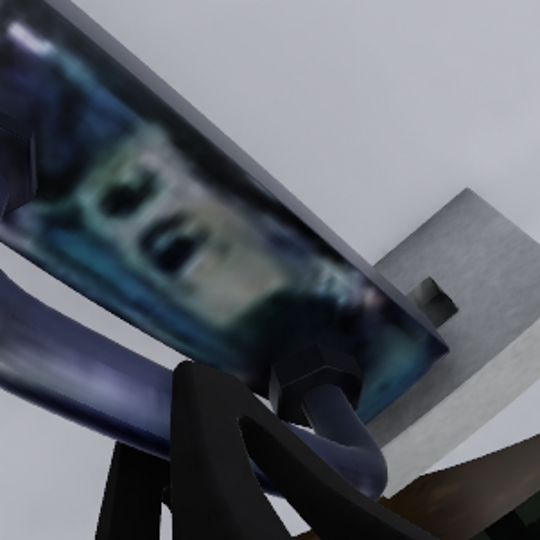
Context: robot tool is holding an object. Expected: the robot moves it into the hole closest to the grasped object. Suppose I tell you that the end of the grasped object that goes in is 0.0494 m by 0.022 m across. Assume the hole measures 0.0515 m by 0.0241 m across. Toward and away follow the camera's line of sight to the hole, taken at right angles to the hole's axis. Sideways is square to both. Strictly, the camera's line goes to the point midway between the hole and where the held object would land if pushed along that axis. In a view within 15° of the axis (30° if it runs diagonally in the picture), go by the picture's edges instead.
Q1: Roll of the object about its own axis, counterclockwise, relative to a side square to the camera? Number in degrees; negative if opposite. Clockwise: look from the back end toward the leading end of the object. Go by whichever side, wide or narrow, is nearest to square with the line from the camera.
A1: -21
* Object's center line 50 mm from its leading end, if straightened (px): (310,303)
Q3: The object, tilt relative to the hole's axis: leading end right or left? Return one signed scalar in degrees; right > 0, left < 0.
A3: +7
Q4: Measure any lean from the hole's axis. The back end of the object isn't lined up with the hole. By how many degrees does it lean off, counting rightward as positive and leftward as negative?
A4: -7°
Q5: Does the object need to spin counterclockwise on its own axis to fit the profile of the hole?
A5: Yes
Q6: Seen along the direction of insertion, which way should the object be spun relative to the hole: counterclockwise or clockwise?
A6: It should be spun counterclockwise.
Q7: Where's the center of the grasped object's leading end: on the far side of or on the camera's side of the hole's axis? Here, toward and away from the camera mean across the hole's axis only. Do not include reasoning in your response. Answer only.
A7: Camera's side
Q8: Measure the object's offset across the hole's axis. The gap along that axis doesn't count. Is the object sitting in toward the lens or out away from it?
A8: in
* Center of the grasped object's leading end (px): (388,377)
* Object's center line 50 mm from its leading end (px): (293,315)
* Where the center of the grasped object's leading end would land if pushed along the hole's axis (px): (395,383)
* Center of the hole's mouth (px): (392,334)
